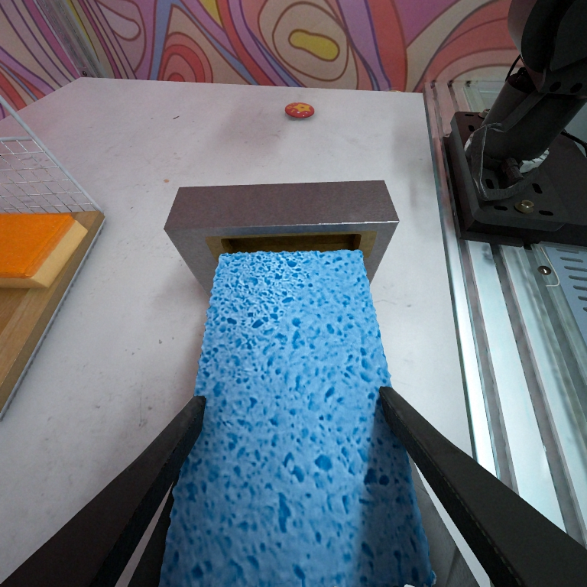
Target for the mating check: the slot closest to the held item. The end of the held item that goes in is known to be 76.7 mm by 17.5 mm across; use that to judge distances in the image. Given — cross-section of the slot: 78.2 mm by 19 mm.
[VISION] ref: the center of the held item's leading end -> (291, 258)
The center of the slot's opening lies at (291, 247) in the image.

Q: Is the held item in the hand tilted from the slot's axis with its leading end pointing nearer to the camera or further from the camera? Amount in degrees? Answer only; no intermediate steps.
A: nearer, 1°
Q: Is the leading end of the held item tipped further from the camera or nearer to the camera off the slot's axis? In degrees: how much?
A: nearer, 1°
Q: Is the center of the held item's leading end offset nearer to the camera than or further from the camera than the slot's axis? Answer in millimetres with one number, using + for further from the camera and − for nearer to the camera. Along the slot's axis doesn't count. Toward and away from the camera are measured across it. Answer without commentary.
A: 0.0
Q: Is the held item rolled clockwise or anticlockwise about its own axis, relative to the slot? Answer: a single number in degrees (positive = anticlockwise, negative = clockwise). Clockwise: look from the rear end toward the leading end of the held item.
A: -1
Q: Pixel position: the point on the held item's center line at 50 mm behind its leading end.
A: (293, 345)
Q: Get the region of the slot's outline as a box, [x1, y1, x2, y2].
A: [219, 233, 363, 260]
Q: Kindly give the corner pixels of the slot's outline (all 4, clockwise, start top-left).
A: (219, 238), (363, 233), (356, 256), (228, 260)
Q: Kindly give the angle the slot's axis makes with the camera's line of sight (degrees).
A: 47°
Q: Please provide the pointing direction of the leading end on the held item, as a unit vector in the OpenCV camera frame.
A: [-0.02, -0.86, 0.52]
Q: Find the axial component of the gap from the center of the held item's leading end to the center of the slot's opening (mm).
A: 8.2 mm
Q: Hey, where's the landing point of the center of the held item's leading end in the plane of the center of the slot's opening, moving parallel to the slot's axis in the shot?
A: (291, 247)
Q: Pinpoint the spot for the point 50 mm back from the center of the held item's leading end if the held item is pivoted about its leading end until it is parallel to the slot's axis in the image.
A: (293, 345)
